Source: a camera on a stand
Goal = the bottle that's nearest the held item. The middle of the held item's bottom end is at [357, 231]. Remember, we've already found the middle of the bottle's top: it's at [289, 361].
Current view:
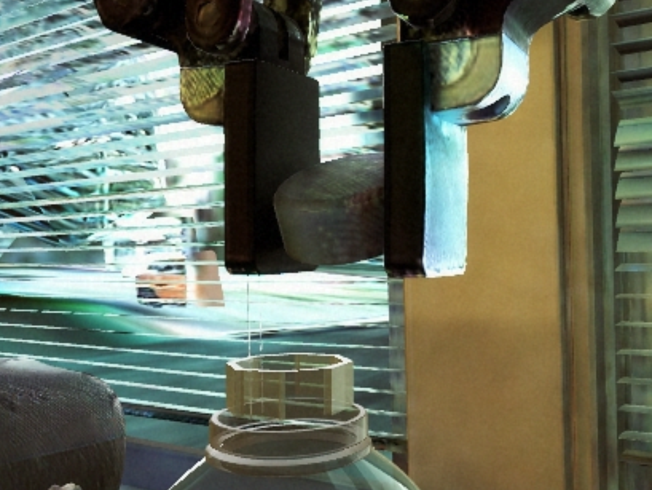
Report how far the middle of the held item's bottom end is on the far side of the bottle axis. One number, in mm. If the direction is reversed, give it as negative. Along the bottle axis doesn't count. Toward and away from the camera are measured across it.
6.0
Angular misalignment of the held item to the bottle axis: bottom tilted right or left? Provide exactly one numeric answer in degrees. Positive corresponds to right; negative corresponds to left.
14
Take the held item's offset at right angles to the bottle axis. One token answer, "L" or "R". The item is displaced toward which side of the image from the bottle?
R
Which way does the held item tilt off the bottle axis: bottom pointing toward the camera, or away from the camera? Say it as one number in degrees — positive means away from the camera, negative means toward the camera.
24
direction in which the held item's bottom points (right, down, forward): [0.18, 0.89, 0.42]
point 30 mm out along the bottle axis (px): [289, 186]
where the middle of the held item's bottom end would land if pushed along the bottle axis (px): [358, 354]
